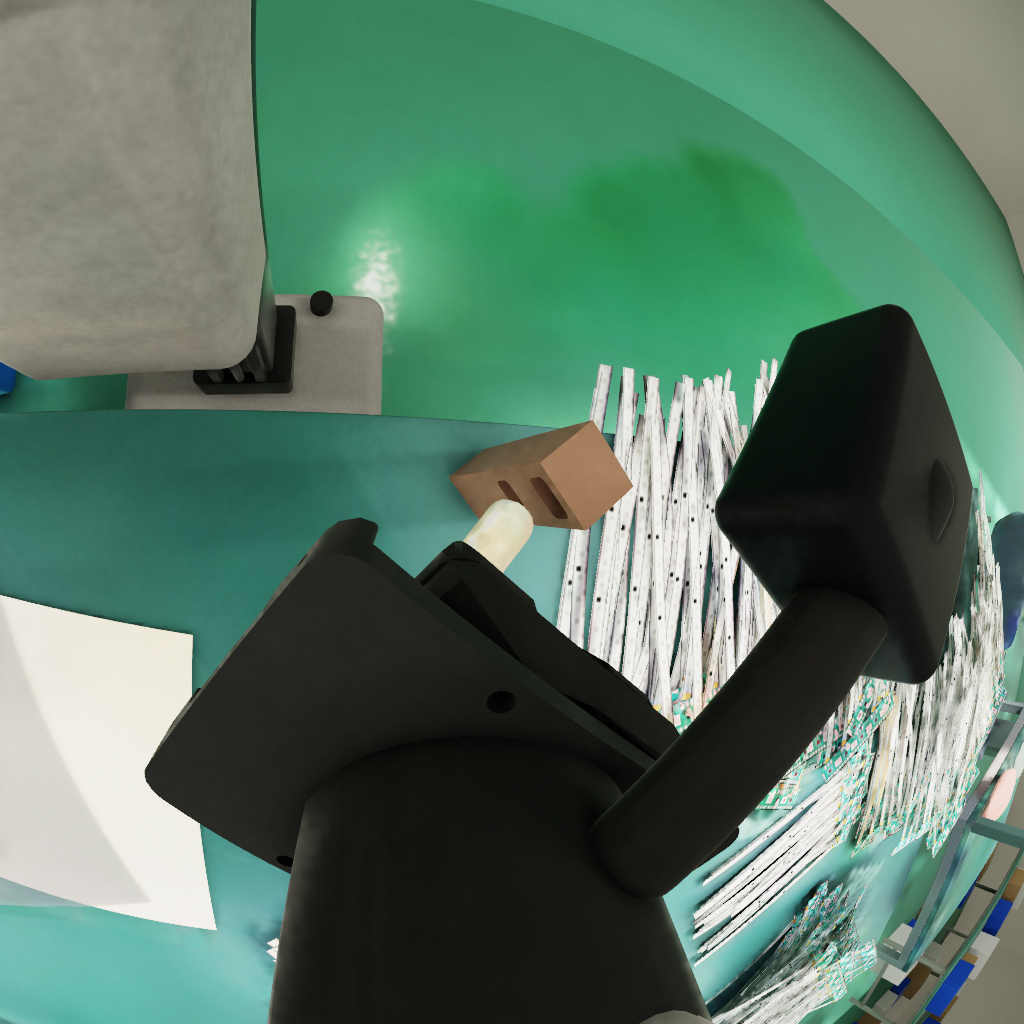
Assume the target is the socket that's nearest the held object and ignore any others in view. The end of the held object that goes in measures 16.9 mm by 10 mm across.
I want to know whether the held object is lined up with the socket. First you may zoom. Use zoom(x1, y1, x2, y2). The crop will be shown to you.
zoom(440, 410, 590, 560)
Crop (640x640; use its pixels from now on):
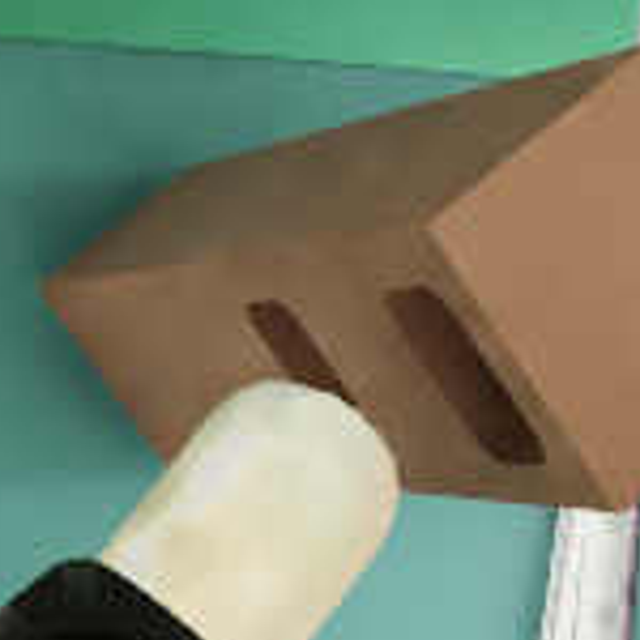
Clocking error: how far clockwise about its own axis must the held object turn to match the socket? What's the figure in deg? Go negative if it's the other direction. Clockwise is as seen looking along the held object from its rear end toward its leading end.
-15.4
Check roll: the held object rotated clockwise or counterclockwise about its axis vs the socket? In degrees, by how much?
15.4 degrees clockwise
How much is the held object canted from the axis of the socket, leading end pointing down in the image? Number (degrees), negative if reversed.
-11.2
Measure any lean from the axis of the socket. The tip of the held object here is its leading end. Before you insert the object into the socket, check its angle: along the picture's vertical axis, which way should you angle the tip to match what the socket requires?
Down
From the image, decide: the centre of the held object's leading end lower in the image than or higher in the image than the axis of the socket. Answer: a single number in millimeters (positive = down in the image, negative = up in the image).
-4
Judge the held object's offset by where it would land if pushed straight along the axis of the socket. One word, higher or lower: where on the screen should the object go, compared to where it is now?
lower
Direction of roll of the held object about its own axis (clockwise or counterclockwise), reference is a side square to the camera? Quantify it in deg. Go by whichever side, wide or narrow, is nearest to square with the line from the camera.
34.6 degrees clockwise
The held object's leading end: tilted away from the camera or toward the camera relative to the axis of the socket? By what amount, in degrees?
3.3 degrees toward
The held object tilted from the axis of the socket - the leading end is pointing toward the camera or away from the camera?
toward
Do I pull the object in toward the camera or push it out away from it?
Push it out away from the camera, 4 mm.
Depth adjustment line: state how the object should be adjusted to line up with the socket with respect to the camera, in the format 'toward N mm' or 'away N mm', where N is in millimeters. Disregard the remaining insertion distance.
away 4 mm
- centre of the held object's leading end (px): (347, 416)
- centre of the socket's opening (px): (464, 377)
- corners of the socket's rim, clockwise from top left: (373, 290), (434, 284), (557, 466), (490, 462)
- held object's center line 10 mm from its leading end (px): (273, 510)
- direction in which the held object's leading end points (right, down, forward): [0.60, -0.76, 0.24]
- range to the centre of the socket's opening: 18.4 cm
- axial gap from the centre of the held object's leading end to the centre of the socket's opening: 11 mm
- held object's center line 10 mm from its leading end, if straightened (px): (257, 492)
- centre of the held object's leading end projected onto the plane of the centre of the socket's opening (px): (447, 332)
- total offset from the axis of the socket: 5 mm
